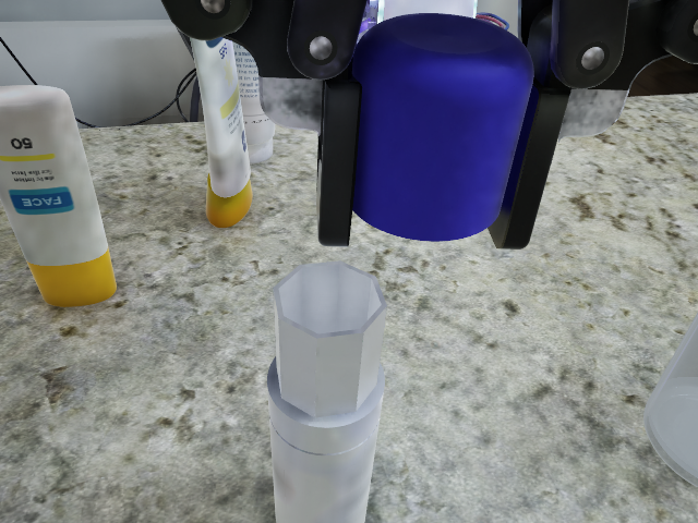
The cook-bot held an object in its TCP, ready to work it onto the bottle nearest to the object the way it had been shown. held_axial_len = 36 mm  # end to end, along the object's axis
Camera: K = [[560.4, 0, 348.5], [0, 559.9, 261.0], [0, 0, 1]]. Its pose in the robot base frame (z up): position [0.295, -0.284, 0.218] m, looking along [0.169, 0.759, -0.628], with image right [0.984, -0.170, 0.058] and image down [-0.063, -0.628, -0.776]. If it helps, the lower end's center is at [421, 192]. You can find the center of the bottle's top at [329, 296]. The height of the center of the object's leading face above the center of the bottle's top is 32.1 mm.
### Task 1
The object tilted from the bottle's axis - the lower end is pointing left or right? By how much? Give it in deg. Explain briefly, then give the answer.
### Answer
Lower end at [421, 192]
30 mm back along its center line: [441, 64]
If it were straight, that would be at [443, 63]
The difference has a component of 1.5 px left
At about 5.11 px/mm, that's 1.5 / 5.11 = 0.3 mm
Its rear end leans asin(0.3 / 30) = 1° that way, so its lower end points right
So: 1° right

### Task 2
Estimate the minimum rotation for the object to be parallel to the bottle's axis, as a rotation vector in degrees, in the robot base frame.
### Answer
[-2, 1, 0]

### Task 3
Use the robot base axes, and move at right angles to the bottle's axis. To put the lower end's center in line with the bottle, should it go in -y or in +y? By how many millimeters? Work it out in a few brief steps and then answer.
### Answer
Move right ≈ -20.0 mm, along [0.96, -0.27, 0.00]
Move away from the camera ≈ -3.7 mm, along [0.27, 0.96, 0.00]
y: -20.0 × -0.27 + -3.7 × 0.96 = 1.8 mm
So: 1.8 mm +y

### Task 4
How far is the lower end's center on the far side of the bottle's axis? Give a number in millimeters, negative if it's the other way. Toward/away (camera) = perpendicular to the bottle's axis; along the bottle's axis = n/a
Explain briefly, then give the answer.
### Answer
Lower end at [421, 192], bottle at [329, 296]
Gap along the axis ≈ 32.1 mm
Pushed straight on, it lands at [405, 295]
Its miss has a component of 9.4 px away from the camera
Scale that way ≈ 2.54 px/mm
Offset = 9.4 / 2.54 = 3.7 mm
So: +3.7

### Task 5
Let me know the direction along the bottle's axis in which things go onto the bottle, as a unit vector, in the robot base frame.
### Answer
[0.00, 0.00, -1.00]

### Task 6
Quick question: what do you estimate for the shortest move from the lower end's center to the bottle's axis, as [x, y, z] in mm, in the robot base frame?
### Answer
[-20.3, 1.7, 0.0]

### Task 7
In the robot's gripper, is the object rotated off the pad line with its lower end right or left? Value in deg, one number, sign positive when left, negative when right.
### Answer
-1

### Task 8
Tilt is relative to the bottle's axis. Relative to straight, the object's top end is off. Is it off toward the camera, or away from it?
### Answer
toward
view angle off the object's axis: 57°
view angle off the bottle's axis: 47°
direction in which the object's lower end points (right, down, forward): [-0.05, 0.76, 0.65]
